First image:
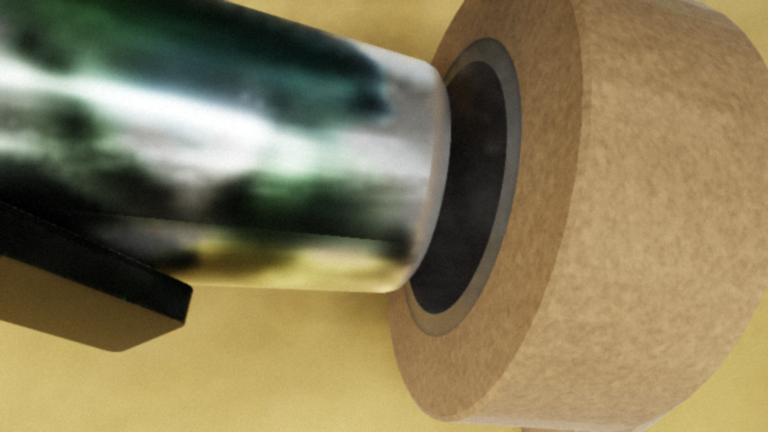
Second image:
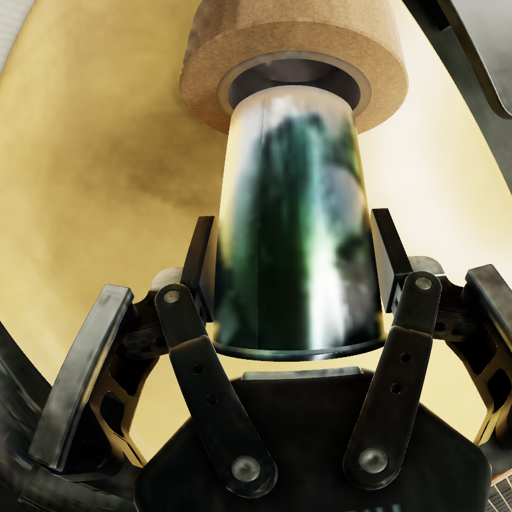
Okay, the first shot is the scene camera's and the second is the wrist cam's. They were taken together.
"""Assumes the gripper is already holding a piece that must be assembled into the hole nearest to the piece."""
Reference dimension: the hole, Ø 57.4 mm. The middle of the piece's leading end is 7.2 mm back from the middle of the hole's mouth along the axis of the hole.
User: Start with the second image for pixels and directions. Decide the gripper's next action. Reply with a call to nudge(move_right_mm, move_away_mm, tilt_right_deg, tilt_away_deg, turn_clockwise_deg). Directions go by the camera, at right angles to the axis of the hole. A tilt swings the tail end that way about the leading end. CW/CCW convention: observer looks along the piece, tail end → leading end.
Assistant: nudge(0.4, 0.1, 0, -1, 0)
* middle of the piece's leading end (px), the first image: (414, 181)
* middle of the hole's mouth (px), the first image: (444, 188)
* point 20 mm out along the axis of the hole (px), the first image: (360, 172)
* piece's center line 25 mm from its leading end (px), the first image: (304, 162)
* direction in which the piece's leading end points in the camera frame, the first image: [0.97, 0.15, 0.21]
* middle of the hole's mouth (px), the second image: (294, 99)
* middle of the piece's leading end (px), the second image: (292, 114)
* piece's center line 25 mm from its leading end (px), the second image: (293, 169)
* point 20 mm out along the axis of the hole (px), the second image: (293, 141)
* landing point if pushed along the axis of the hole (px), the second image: (293, 99)
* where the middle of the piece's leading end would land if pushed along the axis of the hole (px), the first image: (444, 186)

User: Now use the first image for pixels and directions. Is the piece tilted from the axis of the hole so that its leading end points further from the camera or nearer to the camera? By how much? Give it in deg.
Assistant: 0°
